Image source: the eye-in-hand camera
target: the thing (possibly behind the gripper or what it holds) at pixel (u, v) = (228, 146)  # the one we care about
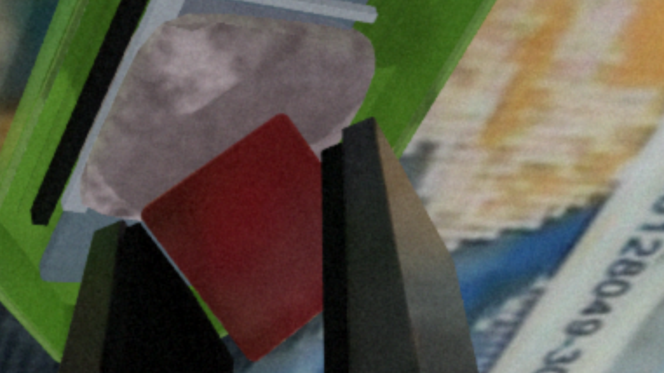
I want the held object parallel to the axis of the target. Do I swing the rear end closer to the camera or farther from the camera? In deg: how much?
33° farther
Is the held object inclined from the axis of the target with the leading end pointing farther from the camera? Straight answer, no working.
yes
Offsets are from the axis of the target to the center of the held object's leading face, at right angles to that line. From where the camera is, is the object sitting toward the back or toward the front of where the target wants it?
back
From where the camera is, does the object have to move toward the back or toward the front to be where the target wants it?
front
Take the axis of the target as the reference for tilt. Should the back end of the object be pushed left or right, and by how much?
Right, 14°
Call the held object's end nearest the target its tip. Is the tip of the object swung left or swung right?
It's swung right.
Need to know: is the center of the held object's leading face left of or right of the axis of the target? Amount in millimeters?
2.1 mm right
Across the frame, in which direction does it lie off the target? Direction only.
right
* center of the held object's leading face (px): (268, 237)
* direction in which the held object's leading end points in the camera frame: [0.10, -0.40, 0.91]
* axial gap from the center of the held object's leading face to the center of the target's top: 12.2 mm
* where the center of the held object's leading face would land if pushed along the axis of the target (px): (250, 162)
